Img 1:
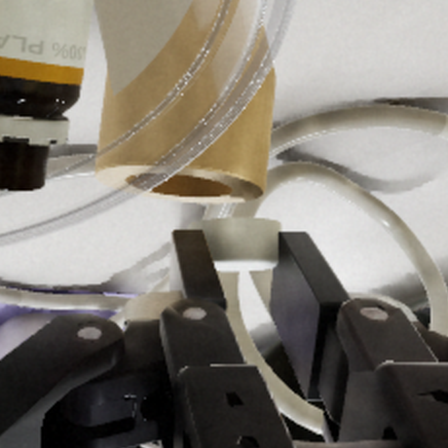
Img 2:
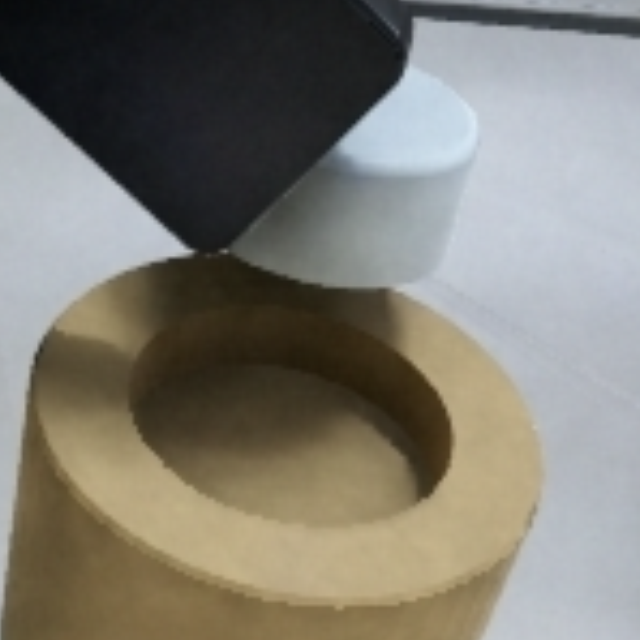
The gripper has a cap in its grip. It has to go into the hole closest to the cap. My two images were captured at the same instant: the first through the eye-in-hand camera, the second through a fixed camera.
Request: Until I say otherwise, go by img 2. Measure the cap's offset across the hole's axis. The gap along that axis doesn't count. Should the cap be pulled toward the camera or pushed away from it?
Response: pulled
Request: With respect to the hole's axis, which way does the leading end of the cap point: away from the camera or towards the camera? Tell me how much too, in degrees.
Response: 6° towards
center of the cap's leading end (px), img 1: x=234, y=224
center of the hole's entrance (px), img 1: x=178, y=186
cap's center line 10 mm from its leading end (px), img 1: x=235, y=266
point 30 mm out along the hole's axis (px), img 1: x=165, y=309
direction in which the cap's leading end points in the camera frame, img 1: [0.00, -0.99, 0.12]
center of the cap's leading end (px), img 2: x=317, y=217
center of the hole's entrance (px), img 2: x=292, y=410
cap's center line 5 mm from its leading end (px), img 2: x=330, y=159
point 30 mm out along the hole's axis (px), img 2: x=386, y=57
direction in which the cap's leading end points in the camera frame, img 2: [-0.17, 0.71, 0.69]
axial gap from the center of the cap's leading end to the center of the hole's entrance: 8.1 mm
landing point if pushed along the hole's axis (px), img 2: x=296, y=300
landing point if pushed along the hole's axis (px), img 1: x=238, y=191
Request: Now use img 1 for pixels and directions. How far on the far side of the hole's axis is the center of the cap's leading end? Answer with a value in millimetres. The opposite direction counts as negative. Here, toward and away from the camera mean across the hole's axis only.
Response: -0.3
